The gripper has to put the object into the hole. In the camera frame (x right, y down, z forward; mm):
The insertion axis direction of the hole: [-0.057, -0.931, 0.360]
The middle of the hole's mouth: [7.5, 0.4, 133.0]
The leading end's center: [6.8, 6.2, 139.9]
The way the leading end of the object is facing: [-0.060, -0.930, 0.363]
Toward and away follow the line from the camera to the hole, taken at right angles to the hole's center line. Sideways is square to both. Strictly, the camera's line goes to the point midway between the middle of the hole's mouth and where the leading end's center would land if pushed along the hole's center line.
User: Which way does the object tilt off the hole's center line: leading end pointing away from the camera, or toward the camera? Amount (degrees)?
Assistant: 0 degrees
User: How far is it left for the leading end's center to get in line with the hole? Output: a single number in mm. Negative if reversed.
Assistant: -1.5
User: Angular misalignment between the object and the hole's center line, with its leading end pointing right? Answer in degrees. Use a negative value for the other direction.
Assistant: 0
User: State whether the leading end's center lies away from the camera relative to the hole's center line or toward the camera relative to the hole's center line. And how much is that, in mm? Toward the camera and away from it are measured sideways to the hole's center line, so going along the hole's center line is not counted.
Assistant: 8.4 mm away
